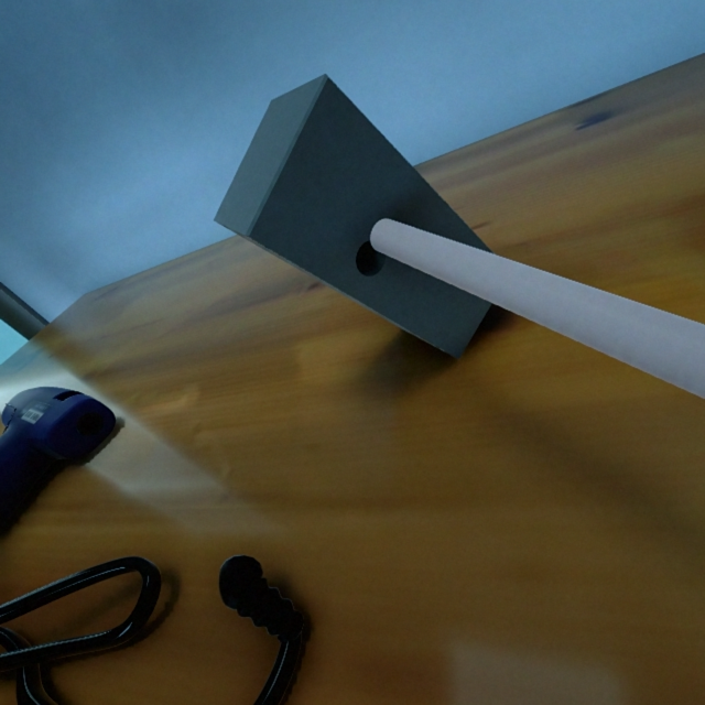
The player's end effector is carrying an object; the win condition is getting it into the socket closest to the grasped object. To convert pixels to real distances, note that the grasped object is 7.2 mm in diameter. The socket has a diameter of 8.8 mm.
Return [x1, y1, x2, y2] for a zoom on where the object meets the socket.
[290, 130, 470, 310]
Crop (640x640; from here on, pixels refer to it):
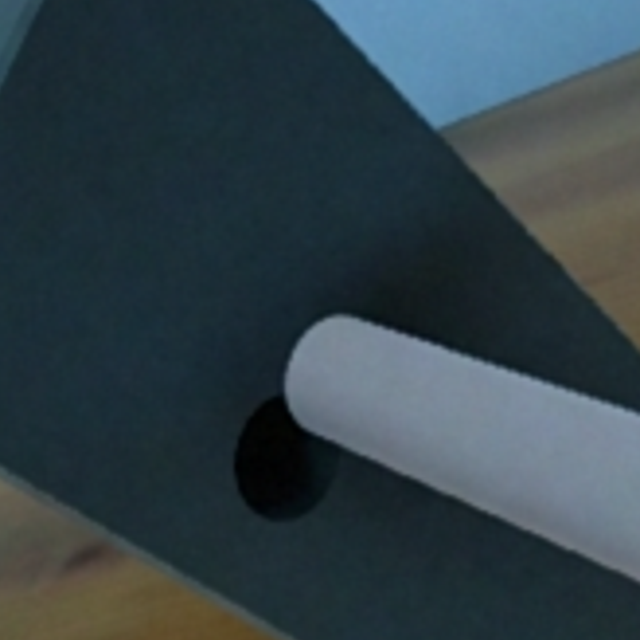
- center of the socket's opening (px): [288, 457]
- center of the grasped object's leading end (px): [327, 373]
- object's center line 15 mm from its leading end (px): [489, 438]
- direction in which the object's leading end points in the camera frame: [-0.54, -0.47, 0.70]
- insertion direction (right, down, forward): [-0.51, -0.38, 0.77]
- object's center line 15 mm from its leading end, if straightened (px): [484, 409]
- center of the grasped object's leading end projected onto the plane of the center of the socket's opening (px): [278, 363]
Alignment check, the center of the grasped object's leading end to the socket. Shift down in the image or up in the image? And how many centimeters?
0.58 cm down
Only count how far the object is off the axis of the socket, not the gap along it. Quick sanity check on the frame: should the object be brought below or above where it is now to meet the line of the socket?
Below
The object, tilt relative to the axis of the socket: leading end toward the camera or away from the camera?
toward
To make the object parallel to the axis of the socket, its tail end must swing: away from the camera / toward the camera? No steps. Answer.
toward
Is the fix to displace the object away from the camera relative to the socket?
Yes
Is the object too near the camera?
Yes
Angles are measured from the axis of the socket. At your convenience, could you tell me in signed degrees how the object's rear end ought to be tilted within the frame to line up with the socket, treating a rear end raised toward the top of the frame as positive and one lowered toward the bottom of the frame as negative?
+5°
